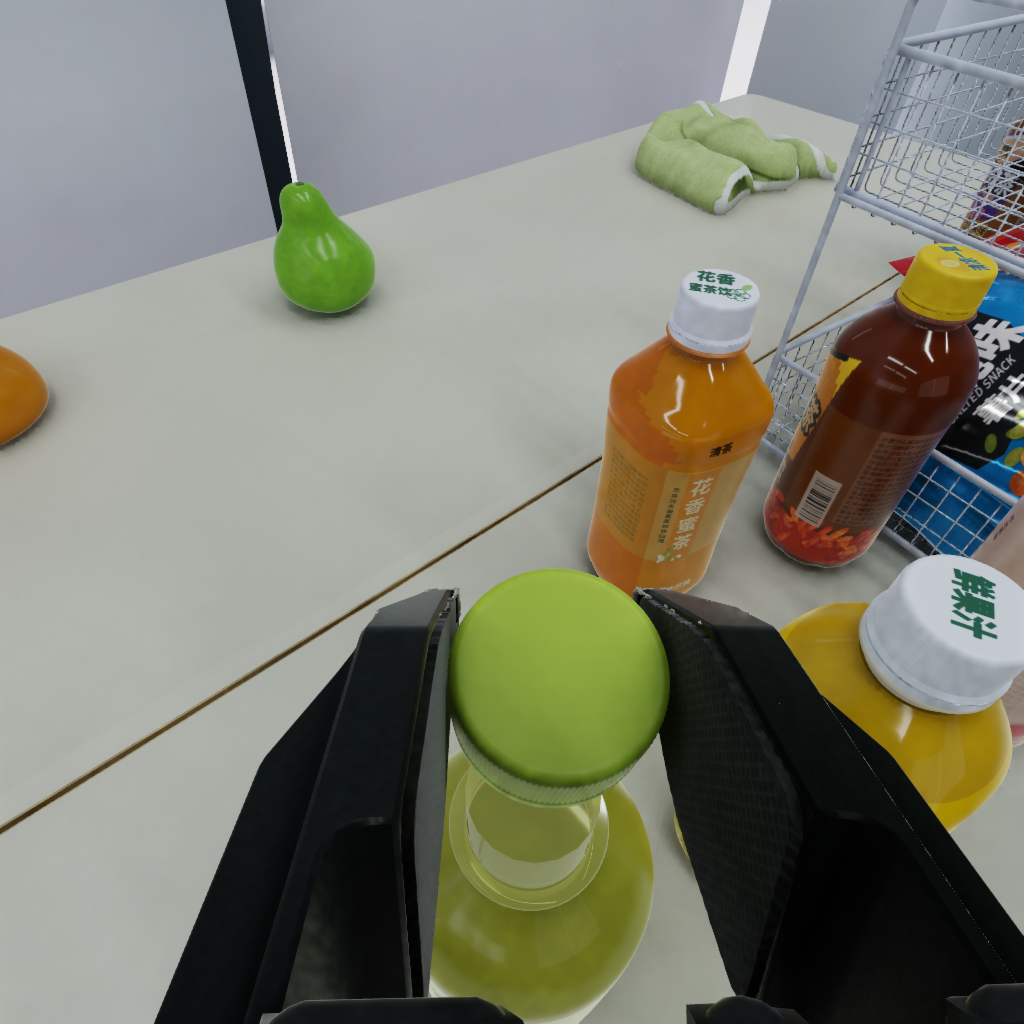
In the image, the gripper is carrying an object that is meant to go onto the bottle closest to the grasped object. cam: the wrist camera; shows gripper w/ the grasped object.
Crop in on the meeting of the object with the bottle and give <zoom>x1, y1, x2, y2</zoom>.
<zoom>410, 540, 810, 940</zoom>
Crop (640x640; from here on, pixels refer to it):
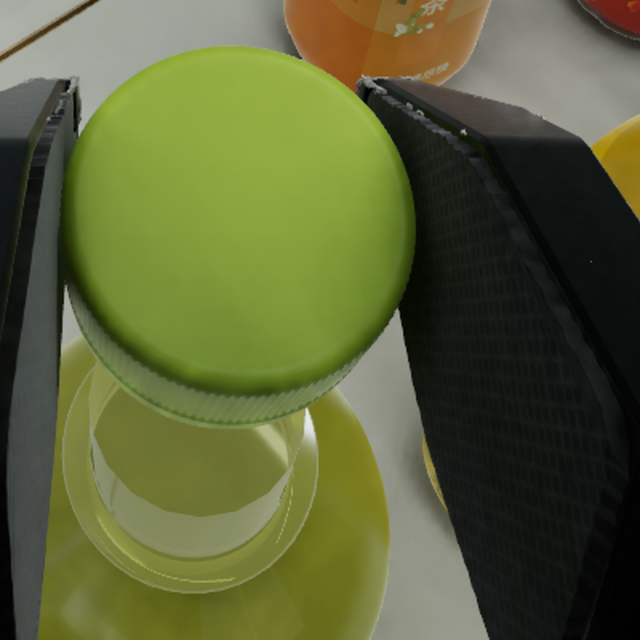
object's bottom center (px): (222, 261)
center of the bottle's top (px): (198, 397)
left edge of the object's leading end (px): (70, 235)
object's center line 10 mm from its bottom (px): (231, 230)
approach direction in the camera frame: [-0.02, 0.67, 0.74]
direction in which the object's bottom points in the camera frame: [-0.03, 0.51, 0.86]
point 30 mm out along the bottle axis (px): (213, 276)
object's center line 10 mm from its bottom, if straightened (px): (230, 208)
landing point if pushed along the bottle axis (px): (207, 370)
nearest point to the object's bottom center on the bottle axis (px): (211, 291)

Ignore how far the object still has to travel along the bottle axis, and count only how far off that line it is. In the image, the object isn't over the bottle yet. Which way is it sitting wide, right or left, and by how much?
Right, 0.6 mm

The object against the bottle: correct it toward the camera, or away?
toward the camera

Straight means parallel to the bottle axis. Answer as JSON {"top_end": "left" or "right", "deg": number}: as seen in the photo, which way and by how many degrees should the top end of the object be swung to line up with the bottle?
{"top_end": "left", "deg": 2}

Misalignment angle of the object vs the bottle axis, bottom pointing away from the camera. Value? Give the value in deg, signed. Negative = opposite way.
11

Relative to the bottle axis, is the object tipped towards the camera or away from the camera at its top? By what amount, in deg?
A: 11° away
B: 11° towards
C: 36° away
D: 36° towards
B
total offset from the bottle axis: 3.3 mm
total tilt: 12°
